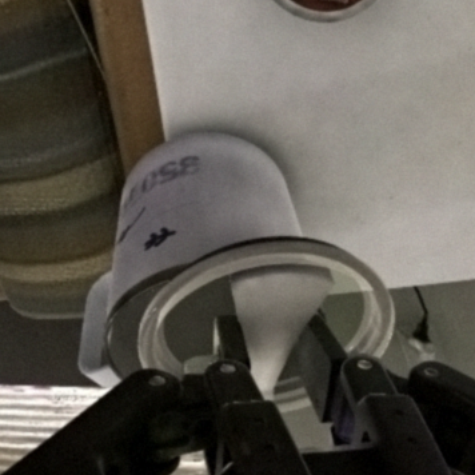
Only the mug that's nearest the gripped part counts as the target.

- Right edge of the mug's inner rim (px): (325, 339)
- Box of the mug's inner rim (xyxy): [107, 274, 324, 407]
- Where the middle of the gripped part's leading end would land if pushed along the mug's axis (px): (264, 321)
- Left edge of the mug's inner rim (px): (110, 362)
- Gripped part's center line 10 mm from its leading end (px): (269, 348)
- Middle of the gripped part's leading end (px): (265, 326)
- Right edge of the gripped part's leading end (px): (377, 311)
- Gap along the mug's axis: 2.6 mm

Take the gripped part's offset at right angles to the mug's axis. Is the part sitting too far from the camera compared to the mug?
No

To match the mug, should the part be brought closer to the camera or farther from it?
Farther

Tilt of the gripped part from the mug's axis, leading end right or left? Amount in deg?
0 degrees
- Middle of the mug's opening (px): (216, 352)
